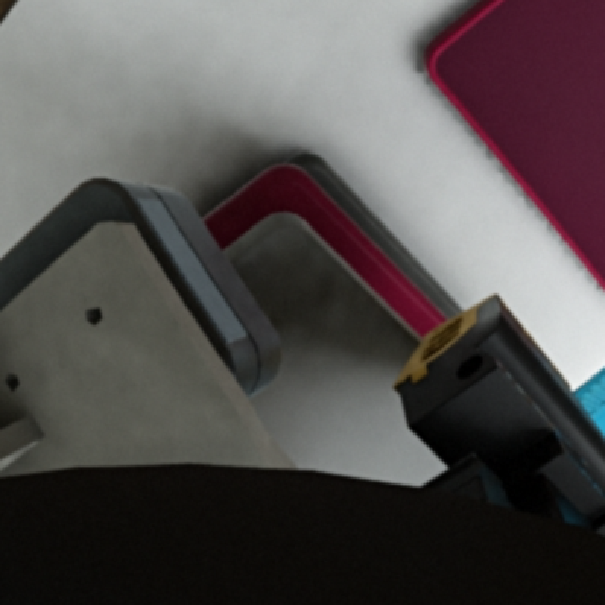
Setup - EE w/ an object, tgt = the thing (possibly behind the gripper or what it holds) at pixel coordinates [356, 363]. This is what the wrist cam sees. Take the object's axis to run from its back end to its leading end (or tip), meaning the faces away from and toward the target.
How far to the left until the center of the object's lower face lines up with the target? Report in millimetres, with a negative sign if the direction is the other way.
-7.7
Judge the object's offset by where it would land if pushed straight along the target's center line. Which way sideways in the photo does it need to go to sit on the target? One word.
right
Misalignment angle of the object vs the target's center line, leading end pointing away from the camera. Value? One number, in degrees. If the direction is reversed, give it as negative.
0.3
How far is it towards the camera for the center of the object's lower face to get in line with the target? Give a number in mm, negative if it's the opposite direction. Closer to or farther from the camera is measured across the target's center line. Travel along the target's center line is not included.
-16.8
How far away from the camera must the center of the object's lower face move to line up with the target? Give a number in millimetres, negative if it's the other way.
16.8
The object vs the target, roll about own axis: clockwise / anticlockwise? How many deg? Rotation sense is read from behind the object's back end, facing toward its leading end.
clockwise, 1.3°
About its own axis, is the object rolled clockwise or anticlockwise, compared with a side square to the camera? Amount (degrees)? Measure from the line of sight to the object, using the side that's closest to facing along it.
anticlockwise, 24.1°
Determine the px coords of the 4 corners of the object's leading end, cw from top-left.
(88, 353), (285, 198), (527, 438), (379, 533)
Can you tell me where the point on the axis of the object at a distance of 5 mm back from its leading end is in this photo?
(347, 422)
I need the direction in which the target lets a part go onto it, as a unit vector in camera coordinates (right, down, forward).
[-0.18, -0.47, 0.86]
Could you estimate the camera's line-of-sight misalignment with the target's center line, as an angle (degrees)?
46.0°
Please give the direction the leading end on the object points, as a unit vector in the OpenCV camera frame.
[-0.26, -0.45, 0.85]
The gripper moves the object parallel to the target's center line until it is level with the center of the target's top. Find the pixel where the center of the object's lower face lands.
(327, 335)
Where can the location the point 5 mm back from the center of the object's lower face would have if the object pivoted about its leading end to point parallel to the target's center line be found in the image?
(345, 423)
